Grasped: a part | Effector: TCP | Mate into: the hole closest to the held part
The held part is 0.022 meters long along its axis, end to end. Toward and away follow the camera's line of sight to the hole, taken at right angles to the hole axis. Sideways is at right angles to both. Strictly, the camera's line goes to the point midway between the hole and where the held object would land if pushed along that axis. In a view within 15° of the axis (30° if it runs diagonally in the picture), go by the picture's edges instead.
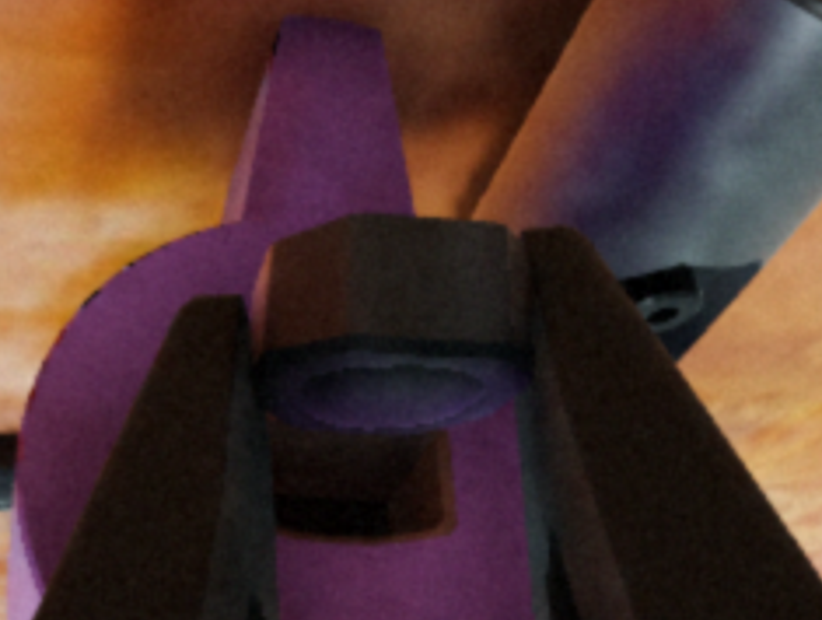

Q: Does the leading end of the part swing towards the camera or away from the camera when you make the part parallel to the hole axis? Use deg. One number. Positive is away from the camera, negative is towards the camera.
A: -14

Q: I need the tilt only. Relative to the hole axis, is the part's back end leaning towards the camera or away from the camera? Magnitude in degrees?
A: 14° towards

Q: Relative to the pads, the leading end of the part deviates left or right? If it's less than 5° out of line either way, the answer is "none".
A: Left

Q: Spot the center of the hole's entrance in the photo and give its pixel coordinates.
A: (334, 480)

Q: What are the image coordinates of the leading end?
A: (354, 382)

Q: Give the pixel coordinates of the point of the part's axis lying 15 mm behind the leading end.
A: (402, 321)

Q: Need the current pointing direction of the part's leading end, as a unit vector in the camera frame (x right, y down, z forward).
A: [-0.20, 0.33, 0.92]

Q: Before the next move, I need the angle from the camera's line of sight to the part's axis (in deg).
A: 15

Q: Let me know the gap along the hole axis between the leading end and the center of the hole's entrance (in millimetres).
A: 14

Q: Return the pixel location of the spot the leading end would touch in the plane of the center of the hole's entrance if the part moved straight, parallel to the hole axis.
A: (306, 470)

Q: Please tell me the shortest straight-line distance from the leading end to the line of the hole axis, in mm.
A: 2
